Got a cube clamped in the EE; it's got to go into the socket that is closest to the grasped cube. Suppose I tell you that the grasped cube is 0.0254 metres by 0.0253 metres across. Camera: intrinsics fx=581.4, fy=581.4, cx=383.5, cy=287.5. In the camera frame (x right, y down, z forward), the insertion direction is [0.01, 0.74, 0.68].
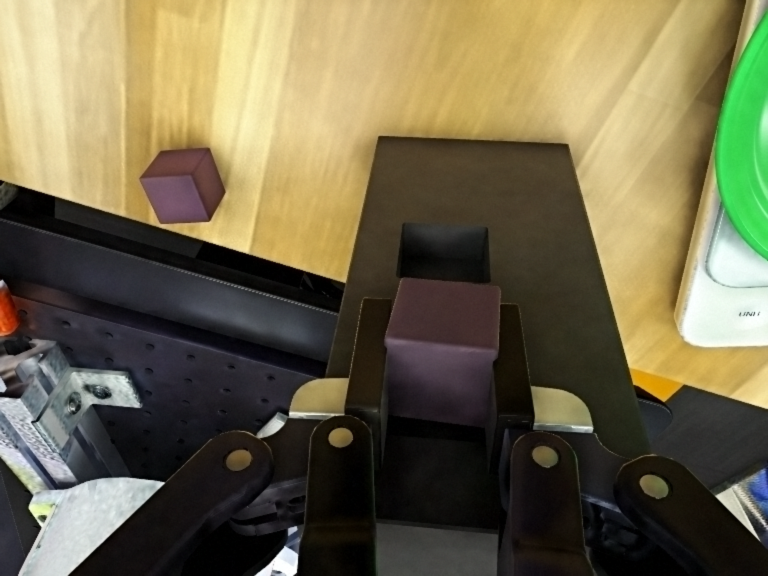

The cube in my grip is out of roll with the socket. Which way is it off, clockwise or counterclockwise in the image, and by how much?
Clockwise, by 5°.

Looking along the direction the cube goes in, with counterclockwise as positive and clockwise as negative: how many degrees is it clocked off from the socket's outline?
-5°

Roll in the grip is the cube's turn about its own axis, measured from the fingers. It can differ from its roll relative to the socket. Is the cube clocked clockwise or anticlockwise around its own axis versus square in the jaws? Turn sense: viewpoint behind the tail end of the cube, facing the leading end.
Clockwise

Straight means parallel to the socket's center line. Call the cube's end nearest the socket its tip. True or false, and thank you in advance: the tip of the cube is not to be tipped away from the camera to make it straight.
False

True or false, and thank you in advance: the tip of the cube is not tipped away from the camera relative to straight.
True

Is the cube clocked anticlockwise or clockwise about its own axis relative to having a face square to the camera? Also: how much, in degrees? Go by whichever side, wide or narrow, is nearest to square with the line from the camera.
3 degrees clockwise

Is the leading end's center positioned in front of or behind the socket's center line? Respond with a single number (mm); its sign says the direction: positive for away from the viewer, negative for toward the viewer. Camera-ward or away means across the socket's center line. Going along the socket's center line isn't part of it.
-0.3

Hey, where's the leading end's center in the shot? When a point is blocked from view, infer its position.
(440, 386)

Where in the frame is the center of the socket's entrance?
(438, 389)

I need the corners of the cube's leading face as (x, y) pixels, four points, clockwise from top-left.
(400, 349), (491, 359), (487, 430), (384, 416)

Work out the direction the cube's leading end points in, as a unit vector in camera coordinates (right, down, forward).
[0.01, 0.81, 0.58]

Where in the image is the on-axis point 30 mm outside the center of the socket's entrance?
(446, 309)

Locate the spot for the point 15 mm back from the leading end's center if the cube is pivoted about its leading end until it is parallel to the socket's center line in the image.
(444, 348)

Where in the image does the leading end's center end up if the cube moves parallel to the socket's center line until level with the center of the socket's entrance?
(440, 390)
